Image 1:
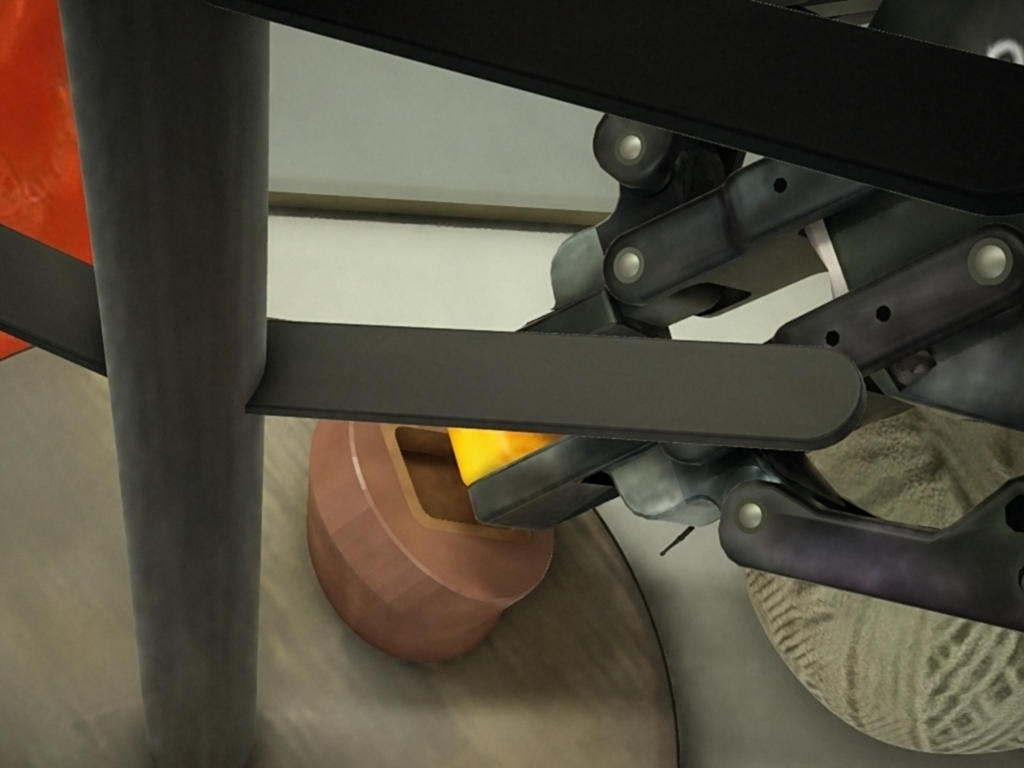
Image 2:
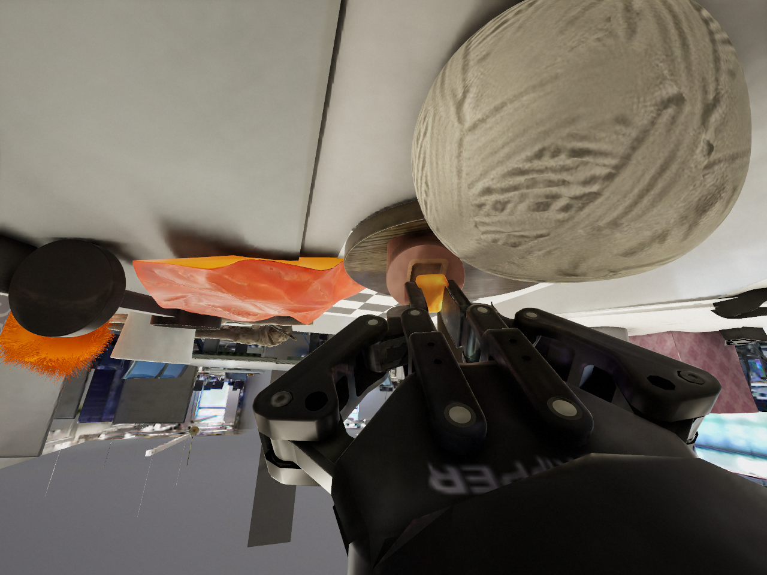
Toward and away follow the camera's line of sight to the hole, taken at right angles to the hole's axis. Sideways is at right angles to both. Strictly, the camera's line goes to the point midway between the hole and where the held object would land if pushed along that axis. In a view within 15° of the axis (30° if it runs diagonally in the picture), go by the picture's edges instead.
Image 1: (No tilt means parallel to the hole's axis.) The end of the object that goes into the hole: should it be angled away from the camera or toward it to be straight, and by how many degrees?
Toward the camera, 6°
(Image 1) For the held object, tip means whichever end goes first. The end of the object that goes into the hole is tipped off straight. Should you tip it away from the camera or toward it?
toward
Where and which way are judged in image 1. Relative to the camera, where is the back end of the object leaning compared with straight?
Toward the camera
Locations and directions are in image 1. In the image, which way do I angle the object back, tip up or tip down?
Tip down
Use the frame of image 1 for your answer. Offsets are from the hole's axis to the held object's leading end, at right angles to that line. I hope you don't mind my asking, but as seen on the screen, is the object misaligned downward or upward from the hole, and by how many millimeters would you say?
Downward, 0.7 mm
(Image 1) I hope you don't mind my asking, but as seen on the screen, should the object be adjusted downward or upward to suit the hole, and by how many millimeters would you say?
Upward, 0.7 mm
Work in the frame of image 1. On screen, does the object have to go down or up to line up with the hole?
Up
